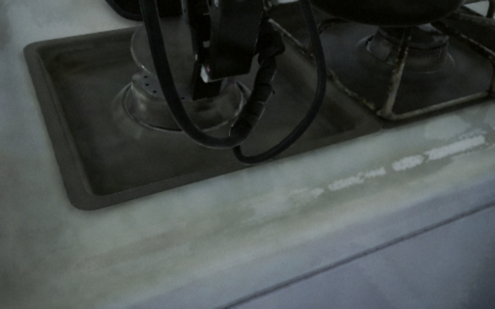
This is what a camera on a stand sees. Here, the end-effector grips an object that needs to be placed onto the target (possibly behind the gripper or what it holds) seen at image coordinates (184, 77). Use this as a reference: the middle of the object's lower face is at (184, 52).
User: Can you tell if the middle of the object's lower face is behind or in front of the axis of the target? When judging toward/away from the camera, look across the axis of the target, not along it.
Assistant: behind

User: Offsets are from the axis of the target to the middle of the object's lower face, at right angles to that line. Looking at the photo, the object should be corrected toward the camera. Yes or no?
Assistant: Yes

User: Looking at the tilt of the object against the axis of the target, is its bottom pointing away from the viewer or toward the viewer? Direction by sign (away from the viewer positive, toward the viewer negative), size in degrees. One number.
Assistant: 13

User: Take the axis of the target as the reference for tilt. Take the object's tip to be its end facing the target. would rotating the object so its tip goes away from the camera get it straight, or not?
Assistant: no

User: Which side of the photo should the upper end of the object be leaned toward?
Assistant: The left.

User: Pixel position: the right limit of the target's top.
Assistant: (227, 76)

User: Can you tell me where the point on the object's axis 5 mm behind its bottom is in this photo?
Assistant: (185, 47)

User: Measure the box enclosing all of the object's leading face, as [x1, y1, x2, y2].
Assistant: [130, 19, 235, 89]

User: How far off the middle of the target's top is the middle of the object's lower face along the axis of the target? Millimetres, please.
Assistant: 14.7 mm

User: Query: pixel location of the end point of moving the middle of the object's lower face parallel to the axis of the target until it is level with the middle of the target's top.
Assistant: (184, 68)

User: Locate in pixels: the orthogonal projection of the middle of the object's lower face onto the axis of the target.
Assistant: (183, 60)
